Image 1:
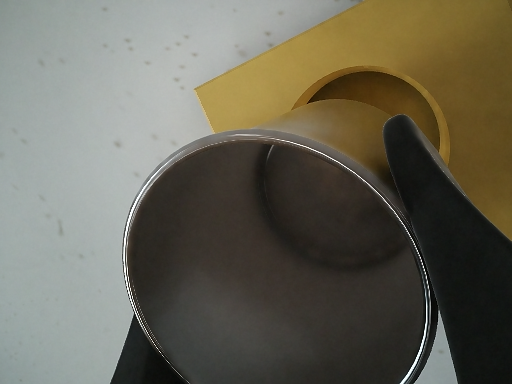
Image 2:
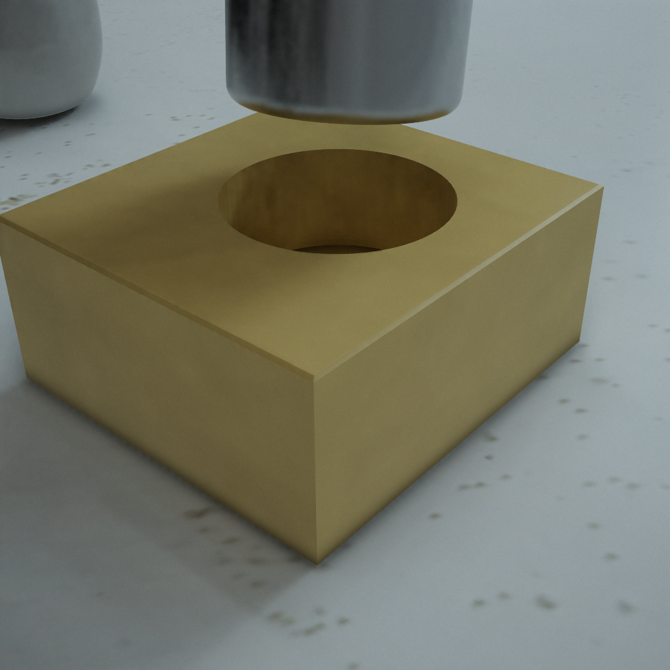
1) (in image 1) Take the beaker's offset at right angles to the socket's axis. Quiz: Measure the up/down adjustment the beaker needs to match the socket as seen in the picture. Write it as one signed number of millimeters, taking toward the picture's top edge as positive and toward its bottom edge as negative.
+11 mm

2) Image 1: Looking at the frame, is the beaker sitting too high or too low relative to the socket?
Too low

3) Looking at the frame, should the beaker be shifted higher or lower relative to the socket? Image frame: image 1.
Higher

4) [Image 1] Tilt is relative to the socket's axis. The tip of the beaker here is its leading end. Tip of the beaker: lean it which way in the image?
Left

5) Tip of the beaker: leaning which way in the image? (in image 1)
Right

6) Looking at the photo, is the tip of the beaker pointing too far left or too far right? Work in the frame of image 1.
It's pointing too far right.

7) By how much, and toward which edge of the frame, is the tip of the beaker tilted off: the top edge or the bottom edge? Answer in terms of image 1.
8° toward the top edge

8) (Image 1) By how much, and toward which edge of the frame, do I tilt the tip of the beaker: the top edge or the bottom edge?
8° toward the bottom edge

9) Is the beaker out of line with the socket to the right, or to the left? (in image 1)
left
